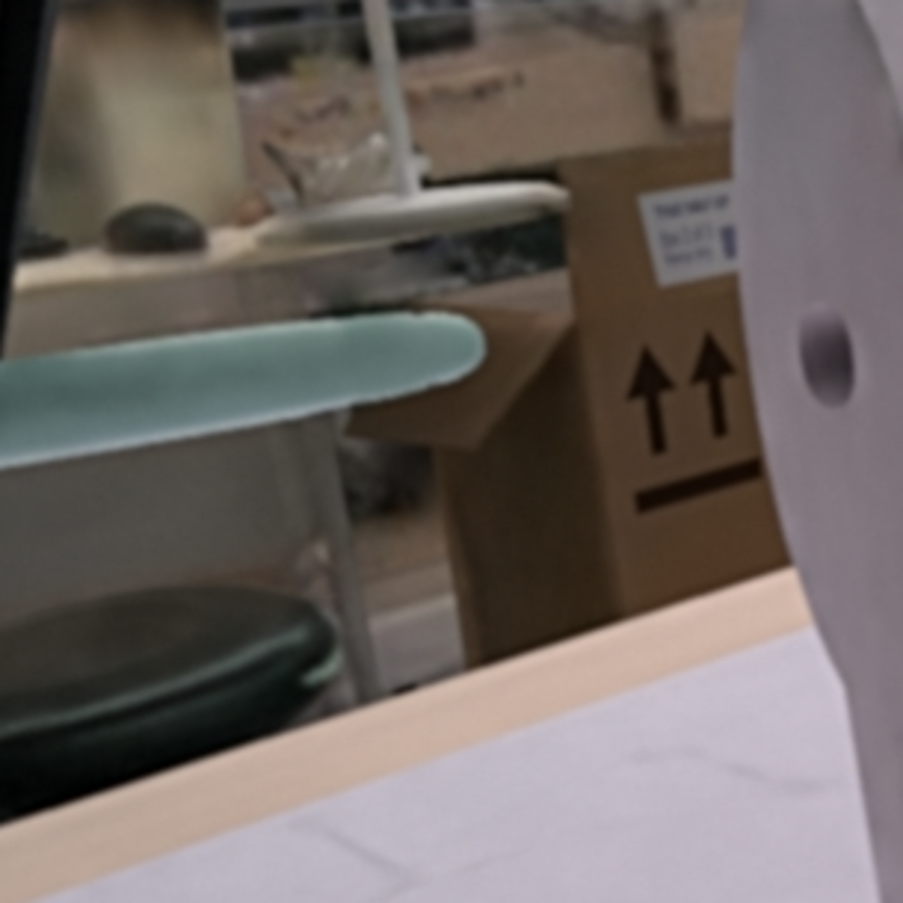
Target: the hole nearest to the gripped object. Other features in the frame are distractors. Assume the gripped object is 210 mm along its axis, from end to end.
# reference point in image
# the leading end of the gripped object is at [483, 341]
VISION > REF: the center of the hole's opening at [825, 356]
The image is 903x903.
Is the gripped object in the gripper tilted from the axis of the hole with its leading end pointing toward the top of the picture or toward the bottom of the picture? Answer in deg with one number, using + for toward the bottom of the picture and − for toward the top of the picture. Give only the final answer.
-1

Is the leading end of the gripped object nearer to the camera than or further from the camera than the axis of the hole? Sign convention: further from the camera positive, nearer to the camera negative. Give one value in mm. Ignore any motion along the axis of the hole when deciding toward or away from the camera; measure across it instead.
-1.2
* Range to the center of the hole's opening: 16.5 cm
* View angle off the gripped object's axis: 87°
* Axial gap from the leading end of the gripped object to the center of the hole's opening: 29.3 mm
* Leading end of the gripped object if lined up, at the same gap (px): [493, 404]
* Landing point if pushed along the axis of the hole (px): [819, 294]
